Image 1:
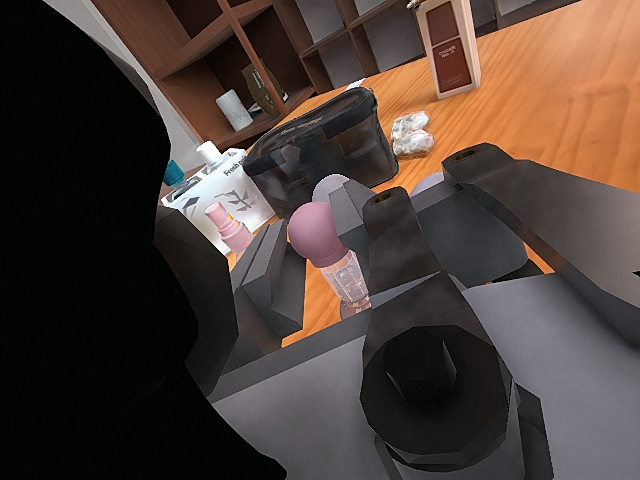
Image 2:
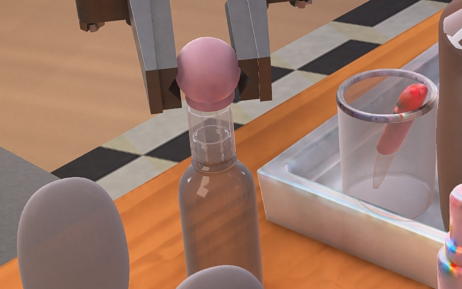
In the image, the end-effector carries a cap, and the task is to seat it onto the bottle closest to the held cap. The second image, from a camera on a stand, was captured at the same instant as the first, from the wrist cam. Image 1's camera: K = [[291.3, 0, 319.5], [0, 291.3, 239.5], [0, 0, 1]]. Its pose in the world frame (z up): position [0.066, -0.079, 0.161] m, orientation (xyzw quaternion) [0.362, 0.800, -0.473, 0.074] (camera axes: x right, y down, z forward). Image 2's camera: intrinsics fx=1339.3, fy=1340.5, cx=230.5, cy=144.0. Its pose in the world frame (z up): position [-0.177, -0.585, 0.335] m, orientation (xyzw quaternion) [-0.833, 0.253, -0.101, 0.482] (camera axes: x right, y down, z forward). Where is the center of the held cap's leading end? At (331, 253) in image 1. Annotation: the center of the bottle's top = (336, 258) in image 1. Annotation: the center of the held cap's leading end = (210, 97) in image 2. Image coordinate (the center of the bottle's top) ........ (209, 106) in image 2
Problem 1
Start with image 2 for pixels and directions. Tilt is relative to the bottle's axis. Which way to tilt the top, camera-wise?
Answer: Away from the camera.

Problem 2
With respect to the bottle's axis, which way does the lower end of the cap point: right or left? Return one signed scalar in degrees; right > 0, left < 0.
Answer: 0

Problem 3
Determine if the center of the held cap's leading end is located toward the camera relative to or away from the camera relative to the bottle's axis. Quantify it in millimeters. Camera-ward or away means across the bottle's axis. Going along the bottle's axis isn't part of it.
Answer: 0.1 mm away
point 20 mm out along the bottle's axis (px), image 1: (315, 227)
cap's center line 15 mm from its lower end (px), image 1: (315, 227)
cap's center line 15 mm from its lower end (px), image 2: (207, 65)
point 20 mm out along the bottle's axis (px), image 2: (204, 61)
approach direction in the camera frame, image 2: [0.08, 0.85, 0.51]
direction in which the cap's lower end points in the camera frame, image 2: [0.07, 0.77, 0.63]
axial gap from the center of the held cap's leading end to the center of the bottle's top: 4.0 mm
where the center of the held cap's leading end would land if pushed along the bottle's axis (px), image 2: (210, 106)
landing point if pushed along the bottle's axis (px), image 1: (334, 259)
